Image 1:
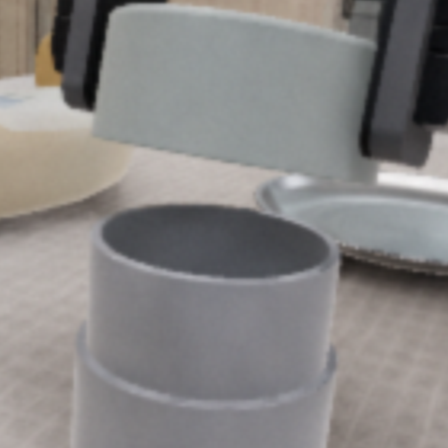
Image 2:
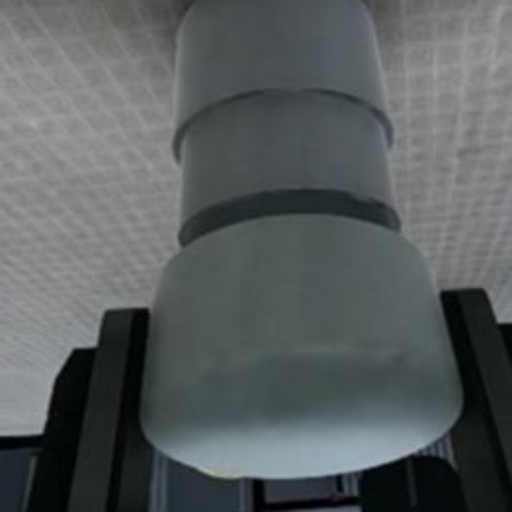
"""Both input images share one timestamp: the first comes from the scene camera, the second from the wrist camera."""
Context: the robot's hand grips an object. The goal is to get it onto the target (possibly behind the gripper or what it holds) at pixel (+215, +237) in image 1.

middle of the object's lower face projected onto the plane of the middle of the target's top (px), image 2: (289, 229)
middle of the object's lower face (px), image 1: (232, 160)
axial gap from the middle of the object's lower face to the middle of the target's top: 13 mm
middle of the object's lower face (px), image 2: (293, 297)
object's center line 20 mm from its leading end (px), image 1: (251, 49)
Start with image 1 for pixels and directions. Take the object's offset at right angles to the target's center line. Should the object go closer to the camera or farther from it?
Closer
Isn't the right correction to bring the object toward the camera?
Yes
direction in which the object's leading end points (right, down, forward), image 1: [-0.17, 0.98, 0.10]
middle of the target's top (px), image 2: (289, 238)
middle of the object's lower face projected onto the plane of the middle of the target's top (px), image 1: (226, 231)
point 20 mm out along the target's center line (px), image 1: (224, 127)
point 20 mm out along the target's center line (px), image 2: (297, 341)
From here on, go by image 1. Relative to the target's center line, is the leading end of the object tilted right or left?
left
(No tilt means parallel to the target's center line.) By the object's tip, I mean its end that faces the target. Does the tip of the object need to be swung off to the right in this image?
Yes.
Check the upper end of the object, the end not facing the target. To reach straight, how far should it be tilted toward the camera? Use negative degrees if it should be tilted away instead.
11°
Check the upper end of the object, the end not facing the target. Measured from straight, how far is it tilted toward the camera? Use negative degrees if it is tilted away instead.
-11°
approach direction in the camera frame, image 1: [-0.07, 0.95, 0.29]
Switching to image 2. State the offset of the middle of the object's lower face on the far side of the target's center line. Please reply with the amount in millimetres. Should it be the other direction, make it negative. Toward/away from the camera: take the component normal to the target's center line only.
-5
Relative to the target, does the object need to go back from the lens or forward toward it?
Back from the lens, 5 mm.
